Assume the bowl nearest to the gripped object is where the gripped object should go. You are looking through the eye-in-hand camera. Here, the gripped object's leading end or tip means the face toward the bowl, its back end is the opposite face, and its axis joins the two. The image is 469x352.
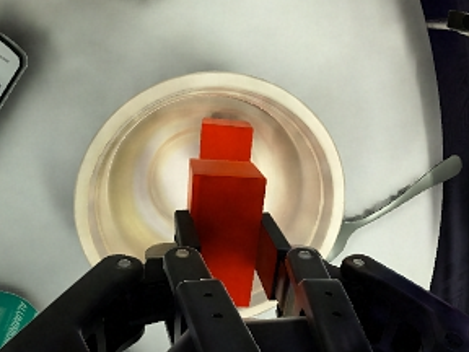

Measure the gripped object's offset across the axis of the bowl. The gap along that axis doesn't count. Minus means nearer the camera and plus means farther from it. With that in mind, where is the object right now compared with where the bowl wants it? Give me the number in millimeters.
-10 mm

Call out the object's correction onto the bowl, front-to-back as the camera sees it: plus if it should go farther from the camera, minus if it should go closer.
+10 mm

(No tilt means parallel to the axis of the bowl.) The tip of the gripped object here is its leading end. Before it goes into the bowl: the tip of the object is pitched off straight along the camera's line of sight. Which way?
Away from the lens

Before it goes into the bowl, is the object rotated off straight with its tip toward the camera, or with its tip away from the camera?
It's rotated with its tip away from the camera.

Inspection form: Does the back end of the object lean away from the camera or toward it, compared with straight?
The back end leans 5° toward the camera.
